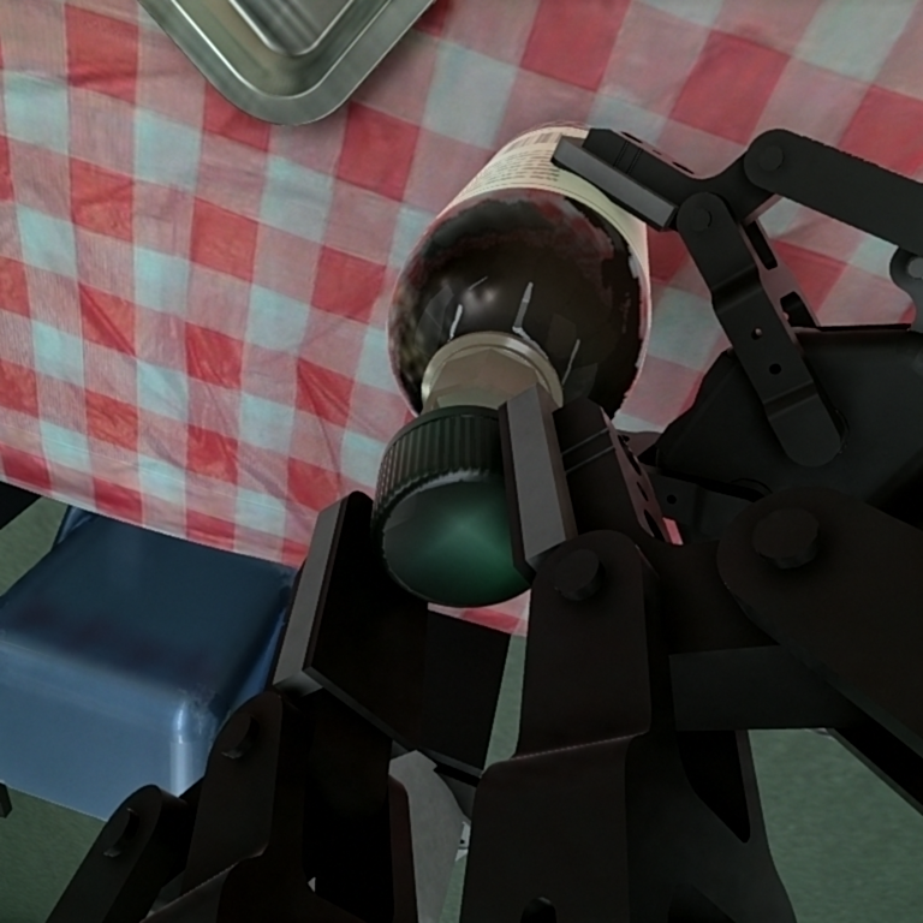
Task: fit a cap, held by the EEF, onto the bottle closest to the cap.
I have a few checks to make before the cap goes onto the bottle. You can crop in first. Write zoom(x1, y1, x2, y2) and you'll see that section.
zoom(320, 320, 620, 620)
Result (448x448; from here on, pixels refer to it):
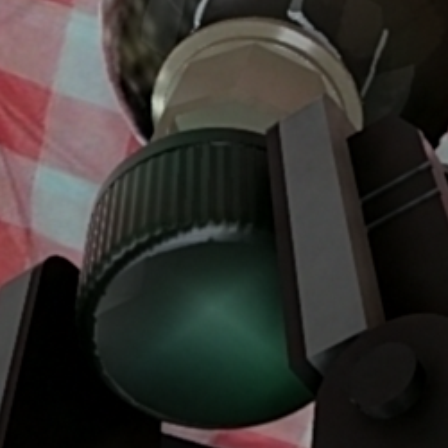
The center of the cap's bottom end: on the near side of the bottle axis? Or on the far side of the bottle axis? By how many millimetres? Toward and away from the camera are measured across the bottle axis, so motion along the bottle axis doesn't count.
1.0 mm to the far side
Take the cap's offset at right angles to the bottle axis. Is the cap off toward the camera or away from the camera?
away from the camera
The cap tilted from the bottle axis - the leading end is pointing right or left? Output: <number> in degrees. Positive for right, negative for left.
-12
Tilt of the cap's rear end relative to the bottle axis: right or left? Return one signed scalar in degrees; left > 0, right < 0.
-12
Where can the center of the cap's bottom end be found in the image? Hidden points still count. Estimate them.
x=217, y=236
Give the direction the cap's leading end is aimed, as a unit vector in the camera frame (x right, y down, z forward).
[0.01, -0.58, 0.82]
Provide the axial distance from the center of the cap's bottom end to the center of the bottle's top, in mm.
11.6
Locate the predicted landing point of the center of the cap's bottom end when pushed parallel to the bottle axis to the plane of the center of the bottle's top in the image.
x=236, y=185
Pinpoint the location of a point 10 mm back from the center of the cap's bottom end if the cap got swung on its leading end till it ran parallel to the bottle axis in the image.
x=199, y=287
